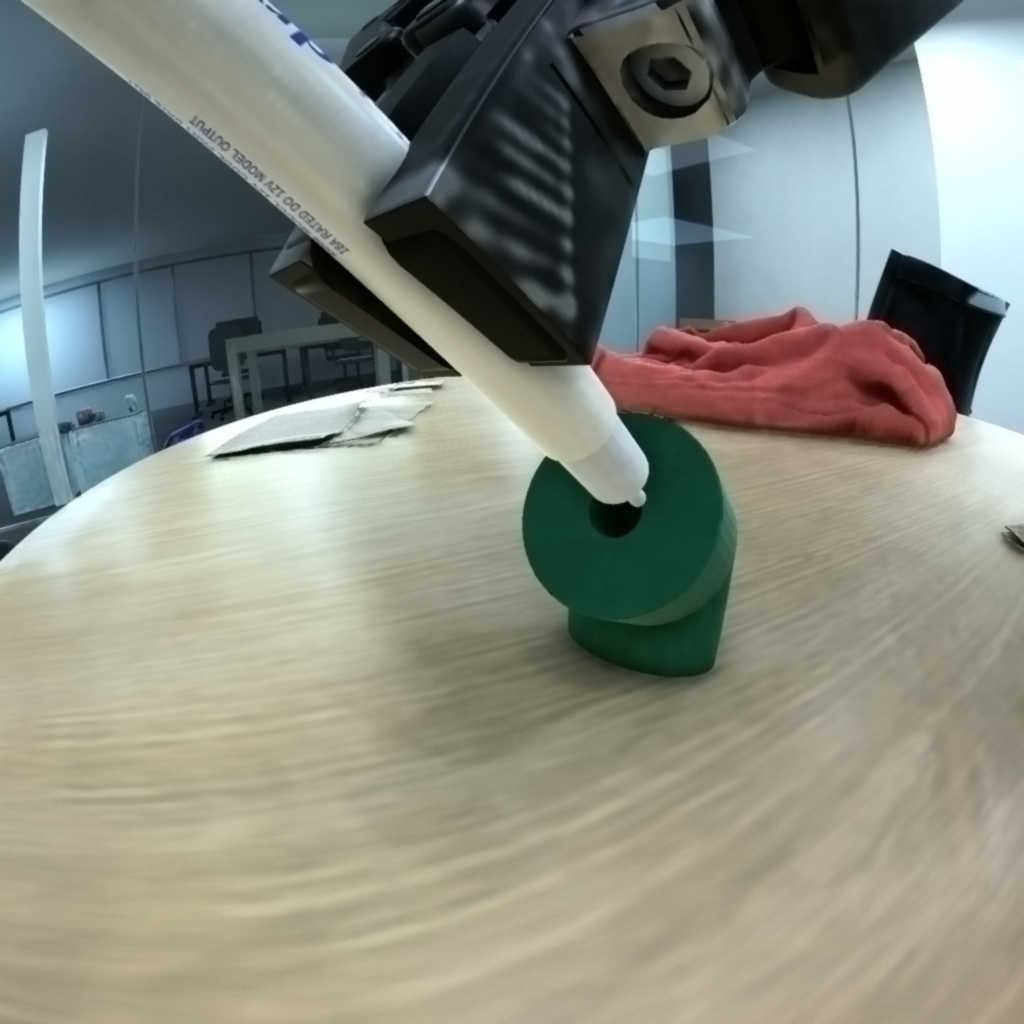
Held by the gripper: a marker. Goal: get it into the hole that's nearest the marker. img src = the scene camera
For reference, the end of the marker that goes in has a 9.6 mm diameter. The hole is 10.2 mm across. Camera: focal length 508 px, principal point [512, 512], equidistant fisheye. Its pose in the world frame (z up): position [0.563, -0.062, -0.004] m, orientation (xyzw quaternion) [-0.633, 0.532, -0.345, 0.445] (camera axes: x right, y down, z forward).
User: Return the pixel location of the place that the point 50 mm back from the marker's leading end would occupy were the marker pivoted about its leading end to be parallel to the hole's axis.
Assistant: [453, 340]
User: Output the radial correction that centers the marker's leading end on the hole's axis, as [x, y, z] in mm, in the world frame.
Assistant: [2.5, 6.6, -0.8]
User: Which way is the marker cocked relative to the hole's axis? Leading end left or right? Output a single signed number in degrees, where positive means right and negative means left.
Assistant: 0.9
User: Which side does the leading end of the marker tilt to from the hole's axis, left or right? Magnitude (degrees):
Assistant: right, 0.9°
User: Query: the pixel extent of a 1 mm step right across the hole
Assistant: 5.2
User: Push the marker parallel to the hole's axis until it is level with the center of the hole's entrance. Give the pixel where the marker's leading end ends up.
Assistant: [651, 512]
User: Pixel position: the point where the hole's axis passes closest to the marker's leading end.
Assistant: [600, 499]
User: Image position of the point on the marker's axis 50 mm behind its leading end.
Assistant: [454, 286]
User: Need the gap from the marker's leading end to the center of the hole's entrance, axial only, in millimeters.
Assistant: 7.1 mm
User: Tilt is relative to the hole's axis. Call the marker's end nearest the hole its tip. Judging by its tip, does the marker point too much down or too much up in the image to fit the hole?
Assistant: down
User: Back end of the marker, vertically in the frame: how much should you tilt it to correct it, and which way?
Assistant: 7.9°, down
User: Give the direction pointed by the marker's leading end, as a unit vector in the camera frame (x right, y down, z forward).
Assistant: [0.52, 0.37, 0.77]
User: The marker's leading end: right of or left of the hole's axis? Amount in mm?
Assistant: right, 6.9 mm
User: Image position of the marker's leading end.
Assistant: [640, 501]
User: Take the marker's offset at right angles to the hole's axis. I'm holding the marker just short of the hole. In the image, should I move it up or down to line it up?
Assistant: up
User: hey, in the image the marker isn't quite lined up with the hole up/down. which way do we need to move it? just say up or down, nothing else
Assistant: up
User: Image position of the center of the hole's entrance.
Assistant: [614, 510]
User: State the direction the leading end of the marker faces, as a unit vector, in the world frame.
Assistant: [0.66, -0.38, -0.65]
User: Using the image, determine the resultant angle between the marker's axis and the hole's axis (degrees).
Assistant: 7.9°
